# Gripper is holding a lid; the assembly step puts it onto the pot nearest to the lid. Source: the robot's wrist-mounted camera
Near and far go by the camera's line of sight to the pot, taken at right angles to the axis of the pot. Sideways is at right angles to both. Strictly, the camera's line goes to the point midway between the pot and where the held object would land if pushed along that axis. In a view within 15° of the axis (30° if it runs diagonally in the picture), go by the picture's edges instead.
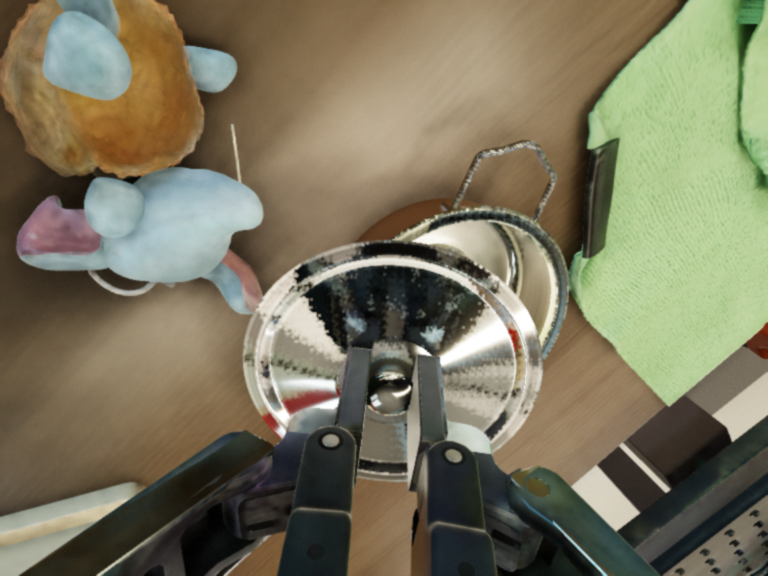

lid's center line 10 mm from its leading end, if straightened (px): (401, 393)
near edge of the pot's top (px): (397, 235)
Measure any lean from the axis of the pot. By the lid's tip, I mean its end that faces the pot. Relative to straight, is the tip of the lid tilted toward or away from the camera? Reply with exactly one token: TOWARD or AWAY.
AWAY
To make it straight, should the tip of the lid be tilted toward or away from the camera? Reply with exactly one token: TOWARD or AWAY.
TOWARD
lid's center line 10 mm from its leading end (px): (389, 393)
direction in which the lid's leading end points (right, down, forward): [0.05, -0.47, 0.88]
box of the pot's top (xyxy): [330, 207, 569, 432]
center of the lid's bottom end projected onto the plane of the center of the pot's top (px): (375, 345)
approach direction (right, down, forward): [-0.33, -0.46, 0.83]
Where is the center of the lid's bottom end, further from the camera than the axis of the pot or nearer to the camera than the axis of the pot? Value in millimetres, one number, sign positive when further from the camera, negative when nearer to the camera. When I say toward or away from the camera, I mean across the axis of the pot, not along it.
-17.6
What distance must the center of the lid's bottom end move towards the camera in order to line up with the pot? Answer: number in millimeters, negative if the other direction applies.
-17.6
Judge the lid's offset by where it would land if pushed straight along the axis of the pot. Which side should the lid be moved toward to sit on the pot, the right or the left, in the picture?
right
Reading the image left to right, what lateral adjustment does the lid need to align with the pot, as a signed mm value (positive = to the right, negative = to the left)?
+27.9 mm
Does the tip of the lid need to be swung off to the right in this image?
No.
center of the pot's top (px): (457, 332)
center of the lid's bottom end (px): (391, 374)
